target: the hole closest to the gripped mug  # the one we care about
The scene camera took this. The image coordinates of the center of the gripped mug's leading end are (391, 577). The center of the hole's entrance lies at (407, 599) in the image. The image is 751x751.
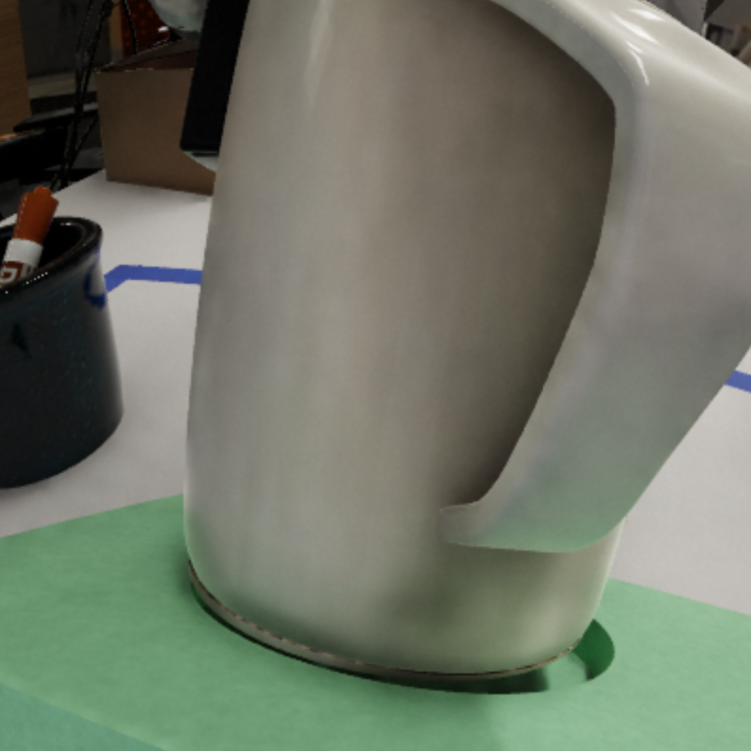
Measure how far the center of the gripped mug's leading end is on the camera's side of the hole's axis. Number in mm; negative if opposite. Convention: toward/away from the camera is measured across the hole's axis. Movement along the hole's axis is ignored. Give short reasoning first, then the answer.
Leading end at (391, 577), hole at (407, 599)
Gap along the axis ≈ 4.6 mm
Pushed straight in, it lands at (387, 599)
Its miss has a component of 4.0 px closer to the camera
Scale that way ≈ 1.55 px/mm
Offset = 4.0 / 1.55 = 2.6 mm
=> 2.6
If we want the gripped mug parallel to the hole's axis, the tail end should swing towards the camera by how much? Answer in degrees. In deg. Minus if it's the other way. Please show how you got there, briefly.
If it were straight, the gripped mug would be seen about 74° from end-on
It's seen about 68° from end-on
Its tail end leans 74 - 68 = 6° closer to the camera, so its leading end points farther from the camera
=> -6
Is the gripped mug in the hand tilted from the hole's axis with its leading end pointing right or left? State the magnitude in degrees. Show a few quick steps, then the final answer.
Leading end at (391, 577)
50 mm back along its center line: (437, 312)
If it were straight, that would be at (439, 313)
The difference has a component of 1.3 px left
At about 5.74 px/mm, that's 1.3 / 5.74 = 0.2 mm
Its tail end leans asin(0.2 / 50) = 0° that way
=> 0°
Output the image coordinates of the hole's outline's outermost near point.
(396, 685)
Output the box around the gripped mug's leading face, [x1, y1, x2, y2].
[189, 510, 583, 682]
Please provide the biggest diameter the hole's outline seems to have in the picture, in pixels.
429 px
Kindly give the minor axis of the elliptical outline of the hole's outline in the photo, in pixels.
136 px
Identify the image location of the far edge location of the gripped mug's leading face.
(403, 517)
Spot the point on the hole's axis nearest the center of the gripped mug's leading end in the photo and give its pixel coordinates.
(411, 576)
